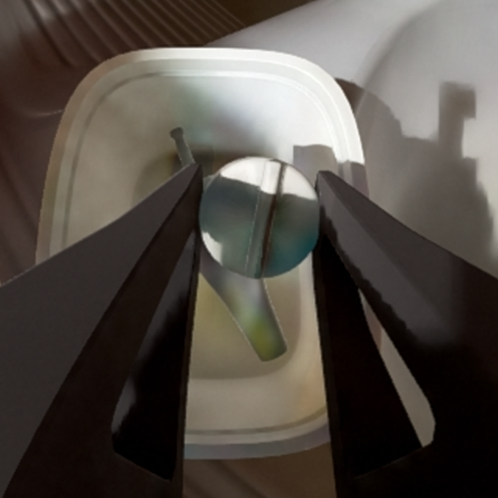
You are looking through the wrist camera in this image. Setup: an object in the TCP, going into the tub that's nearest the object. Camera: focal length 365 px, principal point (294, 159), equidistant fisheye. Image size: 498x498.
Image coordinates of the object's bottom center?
(256, 214)

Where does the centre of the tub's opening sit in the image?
(200, 232)

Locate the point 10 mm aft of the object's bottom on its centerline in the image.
(261, 218)

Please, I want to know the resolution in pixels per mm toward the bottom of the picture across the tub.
3.9

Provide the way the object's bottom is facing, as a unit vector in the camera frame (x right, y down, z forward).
[-0.21, 0.06, 0.97]

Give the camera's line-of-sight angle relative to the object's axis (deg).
8.2

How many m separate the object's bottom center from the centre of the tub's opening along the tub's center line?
Hard to tell when looking along the axis: about 0.0000 to 0.0090 m. A side view would help.

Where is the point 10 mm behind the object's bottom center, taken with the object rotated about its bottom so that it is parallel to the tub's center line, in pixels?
(259, 202)

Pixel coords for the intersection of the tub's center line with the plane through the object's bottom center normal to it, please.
(198, 227)

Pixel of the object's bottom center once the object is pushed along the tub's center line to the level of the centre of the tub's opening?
(254, 220)

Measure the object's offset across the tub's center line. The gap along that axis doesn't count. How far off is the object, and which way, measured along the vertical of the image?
4.1 mm toward the top

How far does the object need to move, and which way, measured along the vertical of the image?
4.1 mm toward the bottom

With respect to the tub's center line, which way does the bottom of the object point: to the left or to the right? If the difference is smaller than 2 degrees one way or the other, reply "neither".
left

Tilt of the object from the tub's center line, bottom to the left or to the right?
left

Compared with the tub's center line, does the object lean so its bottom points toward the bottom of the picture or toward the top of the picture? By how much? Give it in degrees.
19.2 degrees up

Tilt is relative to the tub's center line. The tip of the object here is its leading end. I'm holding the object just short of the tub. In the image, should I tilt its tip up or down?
Down

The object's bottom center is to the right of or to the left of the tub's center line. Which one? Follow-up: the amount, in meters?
0.0134 m right

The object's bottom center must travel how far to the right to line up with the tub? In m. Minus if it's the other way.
-0.0134

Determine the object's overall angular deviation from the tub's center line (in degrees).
19.5
